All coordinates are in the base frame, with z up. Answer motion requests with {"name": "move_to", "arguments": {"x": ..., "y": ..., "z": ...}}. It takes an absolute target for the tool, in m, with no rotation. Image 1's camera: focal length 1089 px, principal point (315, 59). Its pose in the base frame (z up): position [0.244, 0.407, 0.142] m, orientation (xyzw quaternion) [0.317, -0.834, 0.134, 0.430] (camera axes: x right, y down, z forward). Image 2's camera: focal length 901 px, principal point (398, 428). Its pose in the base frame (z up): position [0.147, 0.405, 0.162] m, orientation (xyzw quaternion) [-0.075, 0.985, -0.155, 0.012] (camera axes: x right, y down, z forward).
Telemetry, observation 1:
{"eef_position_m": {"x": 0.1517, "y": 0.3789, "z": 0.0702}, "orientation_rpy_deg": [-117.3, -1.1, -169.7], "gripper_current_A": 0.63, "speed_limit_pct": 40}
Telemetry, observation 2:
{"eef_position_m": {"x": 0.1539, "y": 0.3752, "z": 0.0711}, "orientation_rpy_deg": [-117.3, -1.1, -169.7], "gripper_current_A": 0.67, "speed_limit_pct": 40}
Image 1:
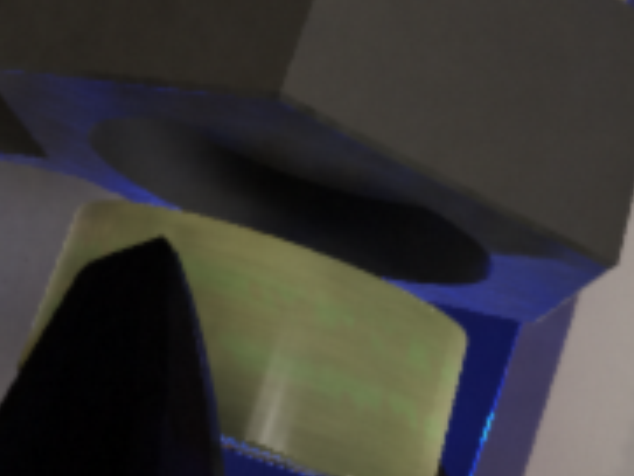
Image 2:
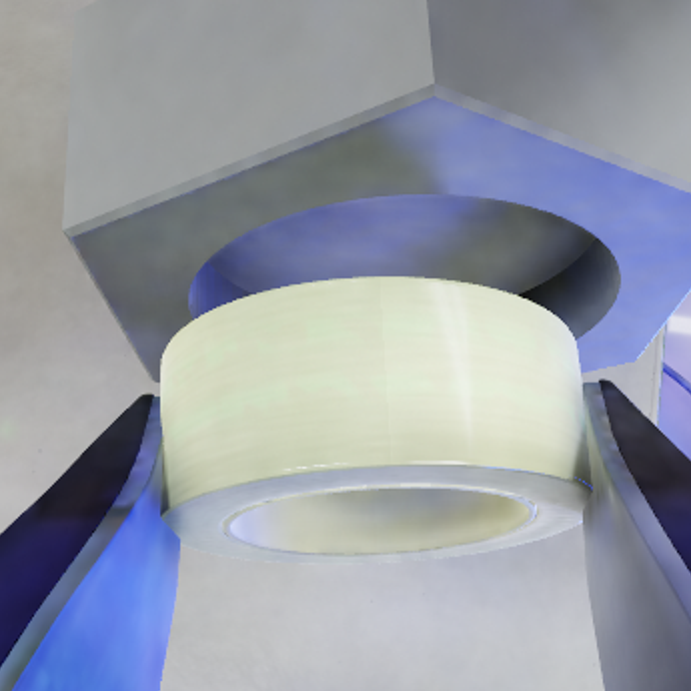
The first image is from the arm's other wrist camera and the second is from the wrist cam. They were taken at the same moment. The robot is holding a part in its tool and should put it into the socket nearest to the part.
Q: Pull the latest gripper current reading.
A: 0.67 A
